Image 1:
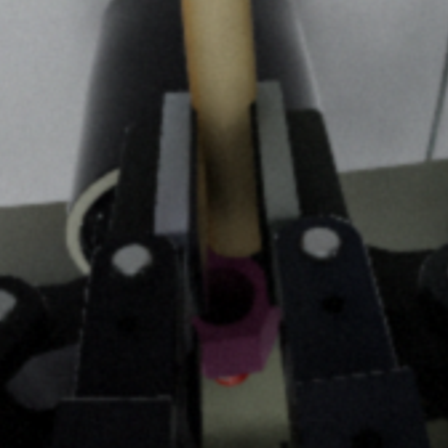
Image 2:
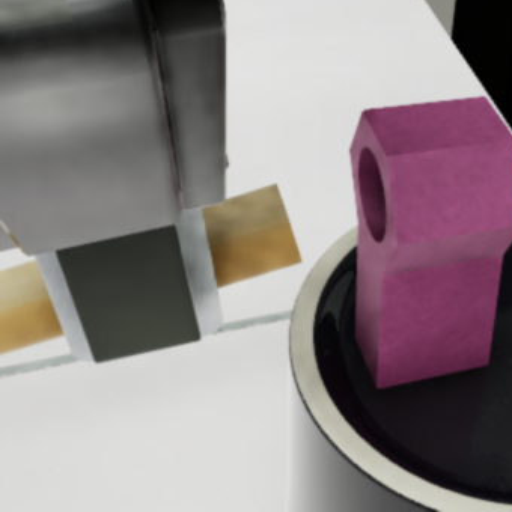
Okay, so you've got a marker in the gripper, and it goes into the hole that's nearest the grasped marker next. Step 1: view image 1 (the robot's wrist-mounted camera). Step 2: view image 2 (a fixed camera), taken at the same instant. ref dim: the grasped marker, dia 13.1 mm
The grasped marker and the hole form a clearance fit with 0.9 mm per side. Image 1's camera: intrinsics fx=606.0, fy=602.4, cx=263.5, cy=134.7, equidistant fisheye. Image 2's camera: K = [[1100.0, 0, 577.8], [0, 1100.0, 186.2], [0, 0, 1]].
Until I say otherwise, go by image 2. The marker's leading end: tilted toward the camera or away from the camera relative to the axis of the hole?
toward
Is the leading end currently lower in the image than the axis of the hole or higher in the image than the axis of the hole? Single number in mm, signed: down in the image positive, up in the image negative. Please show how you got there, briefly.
Leading end at (289, 222), hole at (371, 194)
Gap along the axis ≈ 11.5 mm
Pushed straight in, it lands at (360, 212)
Its miss has a component of 15.6 px down in the image
Scale that way ≈ 6.35 px/mm
Offset = 15.6 / 6.35 = 2.5 mm
Final answer: 2.5
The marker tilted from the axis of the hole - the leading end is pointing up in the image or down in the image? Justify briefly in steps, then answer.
Leading end at (289, 222)
30 mm back along its center line: (91, 284)
If it were straight, that would be at (81, 254)
The difference has a component of 32.6 px down in the image
At about 6.78 px/mm, that's 32.6 / 6.78 = 4.8 mm
Its rear end leans asin(4.8 / 30) = 9° that way, so its leading end points up in the image
Final answer: up
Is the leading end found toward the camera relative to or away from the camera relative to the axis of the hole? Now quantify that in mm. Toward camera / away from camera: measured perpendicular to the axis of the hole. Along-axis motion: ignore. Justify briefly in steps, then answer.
Image 2: leading end at (289, 222), hole at (371, 194)
Image 1: leading end at (237, 236), hole at (221, 295)
Let g be the gap along the axis, d the offset away from image 2's camera, and s the offset downward in image 2
s ≈ 2.5 mm
In image 2 it looks 13.2 mm out along the axis: 0.97 g + 0.25 d = 13.2
In image 1 it looks 5.6 mm across the axis (right is positive): 0.81 d - 0.59 s = 5.6
Solving: g = 11.4 mm, d = 8.7 mm
Final answer: 8.7 mm away
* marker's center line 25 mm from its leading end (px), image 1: (228, 137)
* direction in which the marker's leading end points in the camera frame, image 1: [0.05, 0.84, 0.54]
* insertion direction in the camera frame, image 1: [0.03, 0.70, 0.71]
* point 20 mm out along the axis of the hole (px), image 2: (238, 213)
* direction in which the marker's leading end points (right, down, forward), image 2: [0.91, -0.30, 0.27]
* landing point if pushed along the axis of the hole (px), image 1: (240, 264)
